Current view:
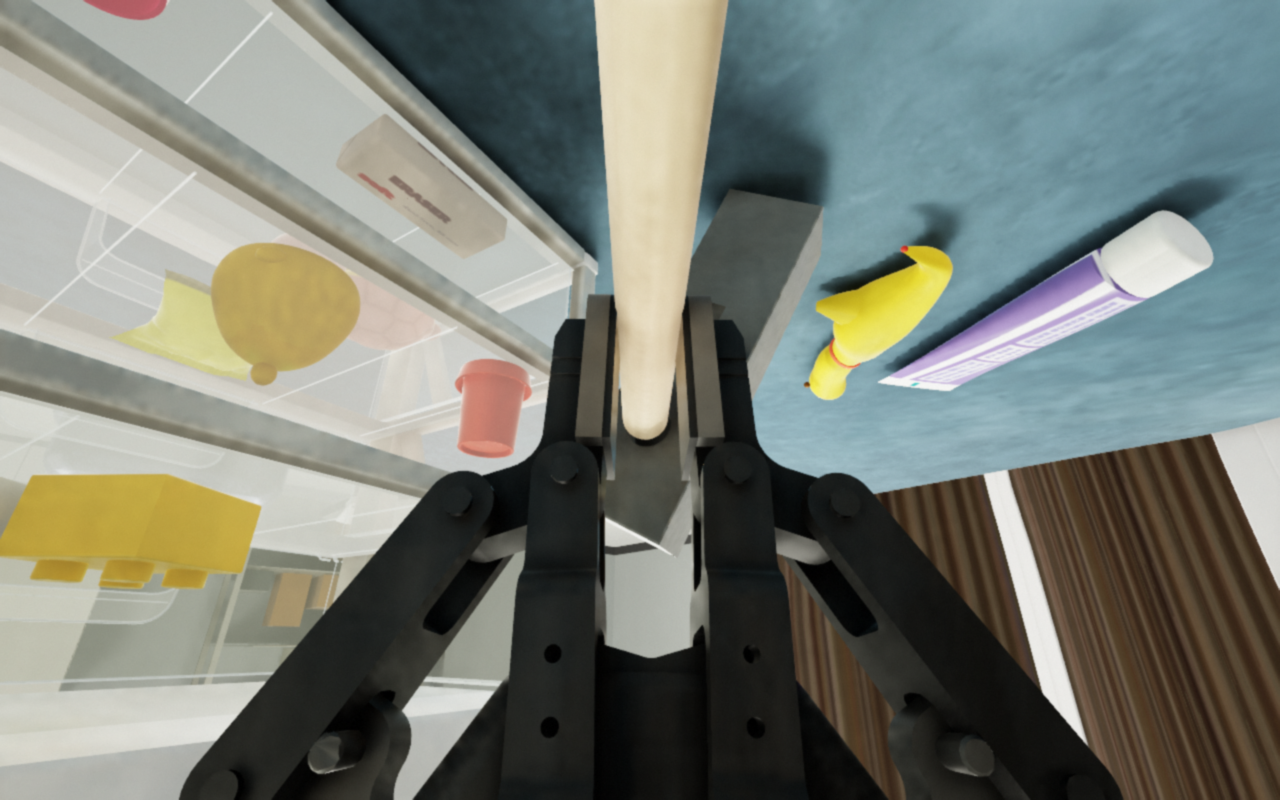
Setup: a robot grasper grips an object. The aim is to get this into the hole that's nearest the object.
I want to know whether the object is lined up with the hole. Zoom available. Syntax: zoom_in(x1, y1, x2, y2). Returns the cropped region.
zoom_in(560, 330, 700, 470)
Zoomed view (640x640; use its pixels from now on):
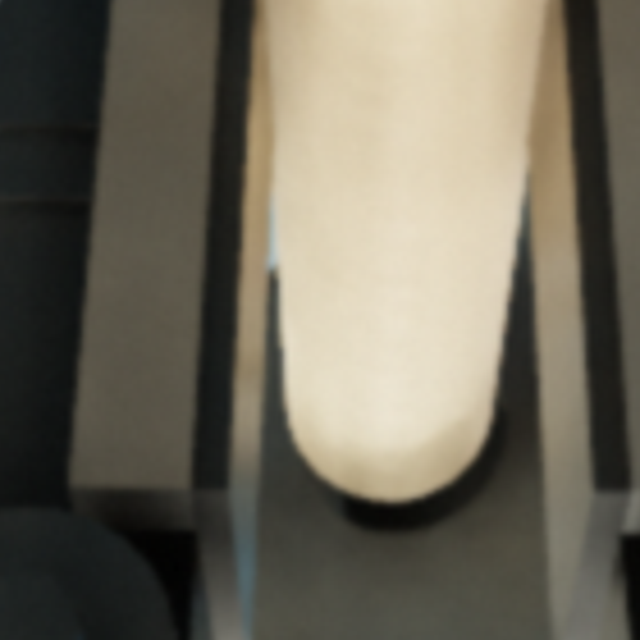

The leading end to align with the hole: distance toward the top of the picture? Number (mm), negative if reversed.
0

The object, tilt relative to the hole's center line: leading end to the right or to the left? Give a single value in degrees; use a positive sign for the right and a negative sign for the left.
-15.4

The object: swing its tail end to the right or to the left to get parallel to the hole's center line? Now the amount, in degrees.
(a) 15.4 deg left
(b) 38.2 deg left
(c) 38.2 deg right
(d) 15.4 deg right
a

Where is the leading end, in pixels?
[389, 413]

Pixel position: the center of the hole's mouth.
[402, 430]

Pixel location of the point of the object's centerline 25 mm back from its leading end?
[394, 275]

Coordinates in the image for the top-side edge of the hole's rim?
[401, 332]

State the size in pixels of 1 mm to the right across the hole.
12.8

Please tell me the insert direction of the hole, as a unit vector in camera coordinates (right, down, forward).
[0.26, 0.40, 0.88]

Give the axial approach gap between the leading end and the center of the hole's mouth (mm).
4

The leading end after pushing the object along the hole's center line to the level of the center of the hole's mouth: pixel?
[402, 433]
